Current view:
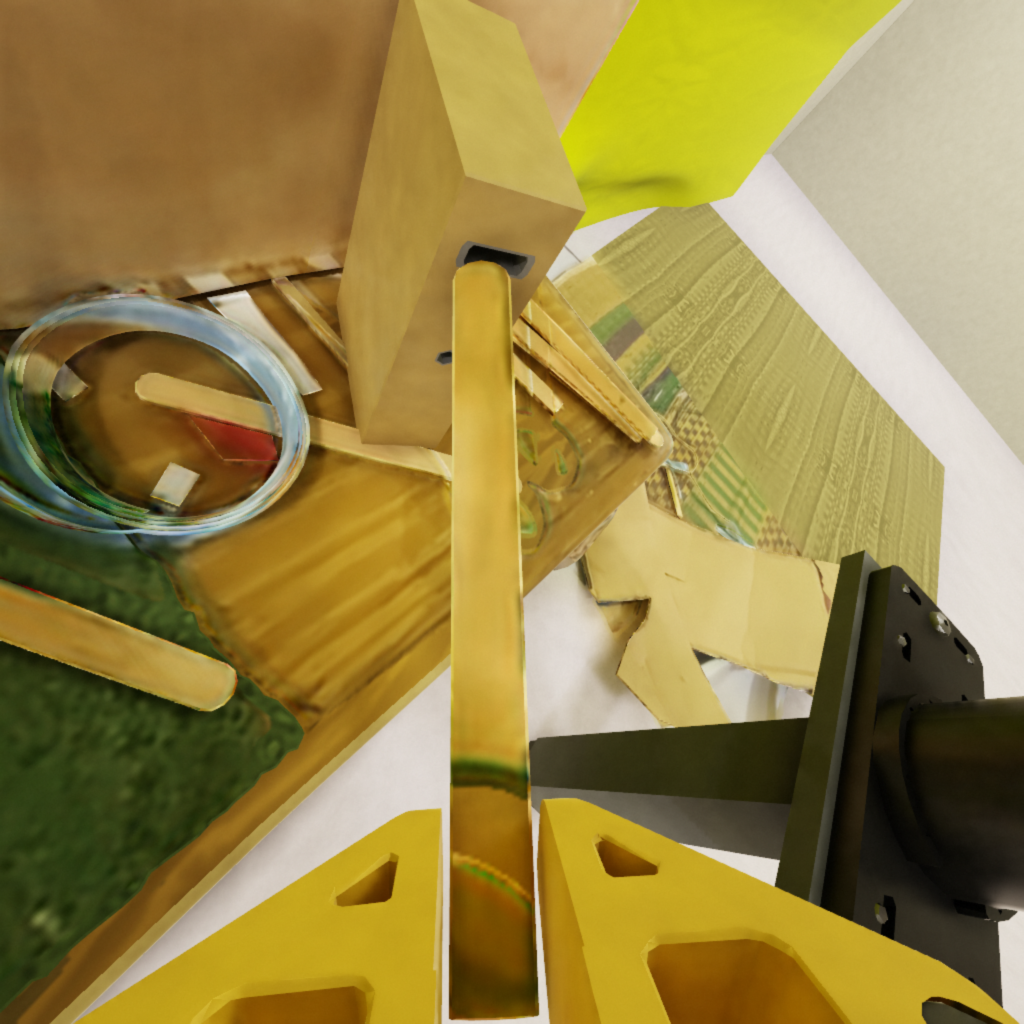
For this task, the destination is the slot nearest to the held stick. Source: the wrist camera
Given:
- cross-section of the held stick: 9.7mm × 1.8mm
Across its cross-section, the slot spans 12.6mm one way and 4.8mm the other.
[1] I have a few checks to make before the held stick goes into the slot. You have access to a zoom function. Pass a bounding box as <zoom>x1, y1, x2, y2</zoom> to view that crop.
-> <zoom>280, 40, 660, 420</zoom>
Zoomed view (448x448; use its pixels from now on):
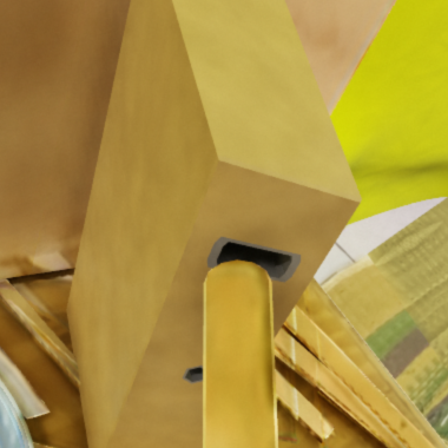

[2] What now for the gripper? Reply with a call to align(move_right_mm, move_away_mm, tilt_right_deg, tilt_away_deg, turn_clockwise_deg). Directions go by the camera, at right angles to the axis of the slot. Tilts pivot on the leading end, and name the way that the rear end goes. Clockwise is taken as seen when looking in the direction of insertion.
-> align(2.6, 9.4, 12, 2, 26)

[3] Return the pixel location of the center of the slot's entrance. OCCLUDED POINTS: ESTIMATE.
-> [255, 260]

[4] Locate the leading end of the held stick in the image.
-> [237, 262]

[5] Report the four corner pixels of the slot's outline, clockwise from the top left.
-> [225, 240], [294, 256], [281, 278], [214, 265]

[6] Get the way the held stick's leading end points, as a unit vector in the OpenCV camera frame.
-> [-0.03, -0.95, 0.31]

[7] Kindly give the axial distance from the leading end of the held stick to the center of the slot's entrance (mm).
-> 8.4 mm

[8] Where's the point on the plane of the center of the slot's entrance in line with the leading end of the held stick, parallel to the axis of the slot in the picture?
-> [225, 219]

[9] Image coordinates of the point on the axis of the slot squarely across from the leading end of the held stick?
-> [266, 300]
